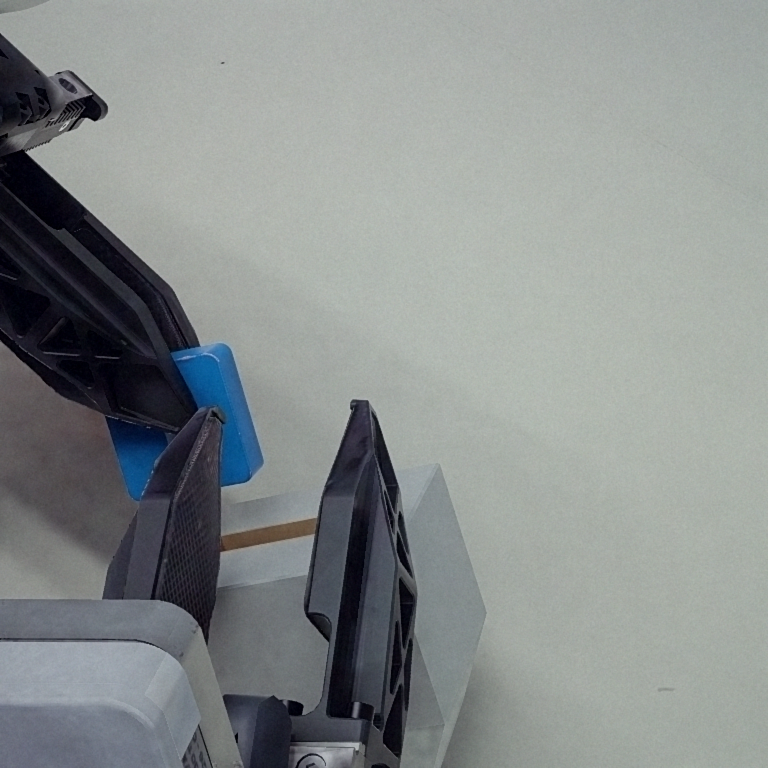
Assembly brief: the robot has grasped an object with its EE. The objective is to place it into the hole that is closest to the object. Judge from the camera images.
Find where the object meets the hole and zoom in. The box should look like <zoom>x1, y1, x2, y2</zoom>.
<zoom>70, 348, 490, 768</zoom>
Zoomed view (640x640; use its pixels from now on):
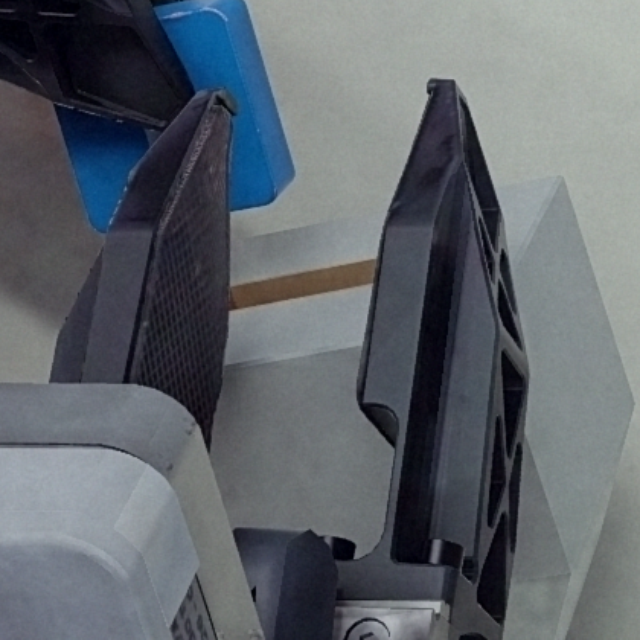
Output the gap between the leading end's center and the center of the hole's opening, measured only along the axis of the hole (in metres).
0.014
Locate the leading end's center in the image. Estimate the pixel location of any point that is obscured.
(196, 210)
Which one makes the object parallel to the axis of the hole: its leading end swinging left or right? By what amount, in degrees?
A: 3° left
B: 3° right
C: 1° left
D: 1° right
B
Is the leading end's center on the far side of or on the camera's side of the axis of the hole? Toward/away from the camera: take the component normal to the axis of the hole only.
far side
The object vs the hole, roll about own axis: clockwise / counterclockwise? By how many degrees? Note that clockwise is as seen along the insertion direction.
0°
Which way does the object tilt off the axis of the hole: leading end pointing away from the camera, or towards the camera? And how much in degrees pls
3° towards
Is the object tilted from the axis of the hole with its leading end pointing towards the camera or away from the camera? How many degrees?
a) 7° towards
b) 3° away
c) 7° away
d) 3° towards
d
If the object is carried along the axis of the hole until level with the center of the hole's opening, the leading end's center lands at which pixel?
(225, 291)
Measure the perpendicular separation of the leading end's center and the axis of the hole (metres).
0.017
